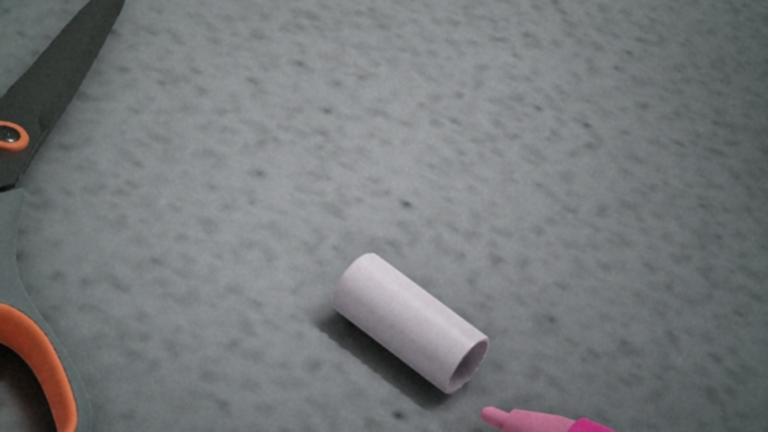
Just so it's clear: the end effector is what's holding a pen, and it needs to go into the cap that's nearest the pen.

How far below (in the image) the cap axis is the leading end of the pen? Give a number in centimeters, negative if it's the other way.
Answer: 0.63
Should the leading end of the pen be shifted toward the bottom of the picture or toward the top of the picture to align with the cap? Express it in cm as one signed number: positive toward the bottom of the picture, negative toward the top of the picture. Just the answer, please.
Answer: -0.63
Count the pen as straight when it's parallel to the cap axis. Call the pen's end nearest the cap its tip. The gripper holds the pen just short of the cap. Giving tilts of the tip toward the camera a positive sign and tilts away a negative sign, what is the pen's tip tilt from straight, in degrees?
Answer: -7°
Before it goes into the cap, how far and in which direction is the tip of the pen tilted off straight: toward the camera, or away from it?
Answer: 7° away from the camera
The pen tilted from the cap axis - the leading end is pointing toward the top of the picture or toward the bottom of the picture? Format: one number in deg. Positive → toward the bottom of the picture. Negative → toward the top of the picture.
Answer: 13
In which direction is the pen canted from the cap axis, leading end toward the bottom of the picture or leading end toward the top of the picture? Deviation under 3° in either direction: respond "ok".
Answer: Down
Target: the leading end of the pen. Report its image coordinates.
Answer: (483, 412)
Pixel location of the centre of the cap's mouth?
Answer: (467, 366)
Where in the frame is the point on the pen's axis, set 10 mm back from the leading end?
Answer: (521, 428)
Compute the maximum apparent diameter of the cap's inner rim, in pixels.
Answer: 62 px
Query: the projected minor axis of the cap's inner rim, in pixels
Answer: 17 px
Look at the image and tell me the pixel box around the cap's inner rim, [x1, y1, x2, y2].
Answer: [447, 340, 487, 391]
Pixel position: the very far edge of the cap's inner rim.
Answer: (474, 371)
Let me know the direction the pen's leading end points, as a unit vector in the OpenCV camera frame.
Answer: [-0.83, -0.32, 0.44]
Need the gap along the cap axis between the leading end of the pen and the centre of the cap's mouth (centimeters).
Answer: 1.00 cm
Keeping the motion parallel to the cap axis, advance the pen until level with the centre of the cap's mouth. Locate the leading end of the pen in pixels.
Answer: (449, 387)
